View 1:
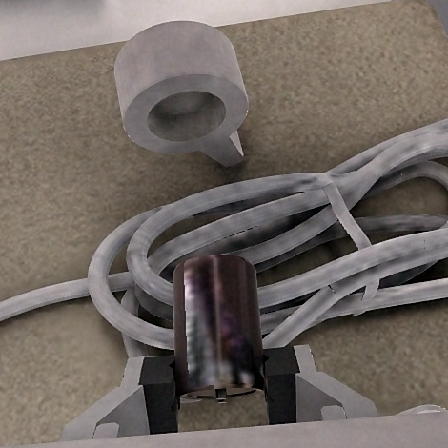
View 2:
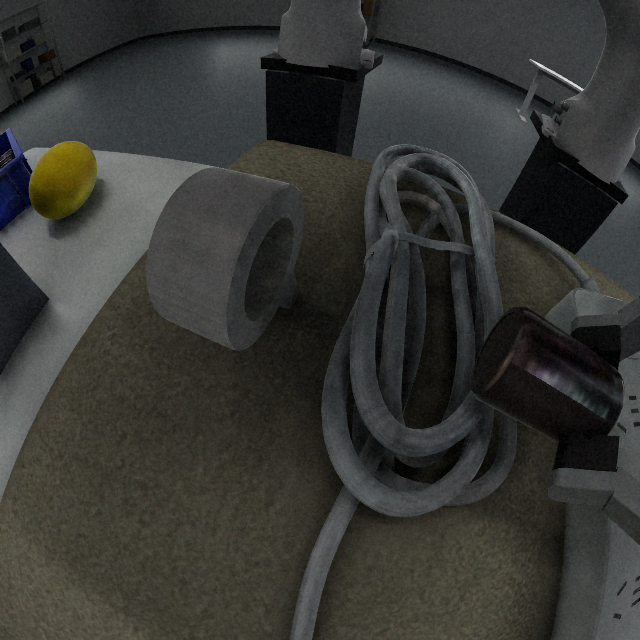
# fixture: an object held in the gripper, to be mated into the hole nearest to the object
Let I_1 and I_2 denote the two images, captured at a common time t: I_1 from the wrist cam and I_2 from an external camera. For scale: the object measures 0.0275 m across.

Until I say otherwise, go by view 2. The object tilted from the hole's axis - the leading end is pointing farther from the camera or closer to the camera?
Farther
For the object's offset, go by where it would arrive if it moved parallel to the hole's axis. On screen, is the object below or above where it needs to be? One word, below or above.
above
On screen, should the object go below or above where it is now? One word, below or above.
below
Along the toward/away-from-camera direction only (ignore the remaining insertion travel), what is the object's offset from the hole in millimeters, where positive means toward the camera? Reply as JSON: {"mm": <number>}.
{"mm": 5.5}
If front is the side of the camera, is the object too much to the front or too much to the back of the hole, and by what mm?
Too much to the front, 5.5 mm.
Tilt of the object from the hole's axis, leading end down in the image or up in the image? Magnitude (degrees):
Up, 7°
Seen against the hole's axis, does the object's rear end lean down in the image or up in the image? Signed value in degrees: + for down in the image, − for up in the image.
7
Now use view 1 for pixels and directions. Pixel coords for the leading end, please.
x=214, y=268
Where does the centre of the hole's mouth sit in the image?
x=187, y=117
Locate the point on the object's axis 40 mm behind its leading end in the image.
x=221, y=391
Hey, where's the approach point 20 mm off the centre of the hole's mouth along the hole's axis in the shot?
x=196, y=161
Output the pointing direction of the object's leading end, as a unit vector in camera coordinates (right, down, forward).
[-0.07, -0.93, 0.37]
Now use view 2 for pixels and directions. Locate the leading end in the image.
x=495, y=349
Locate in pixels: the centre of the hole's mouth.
x=271, y=270
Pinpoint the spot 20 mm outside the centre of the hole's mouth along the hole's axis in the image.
x=338, y=294
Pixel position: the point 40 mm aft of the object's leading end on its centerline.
x=592, y=407
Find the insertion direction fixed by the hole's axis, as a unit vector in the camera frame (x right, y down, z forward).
[-0.93, -0.35, 0.12]
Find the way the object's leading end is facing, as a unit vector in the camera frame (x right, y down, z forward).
[-0.87, -0.46, 0.19]
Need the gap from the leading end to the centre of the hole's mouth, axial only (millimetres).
64.4 mm
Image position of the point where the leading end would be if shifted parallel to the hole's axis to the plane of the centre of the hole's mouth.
x=266, y=264
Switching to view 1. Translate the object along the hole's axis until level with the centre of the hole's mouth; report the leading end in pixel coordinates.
x=179, y=110
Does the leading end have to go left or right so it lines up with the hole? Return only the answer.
Right
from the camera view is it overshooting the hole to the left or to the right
to the left
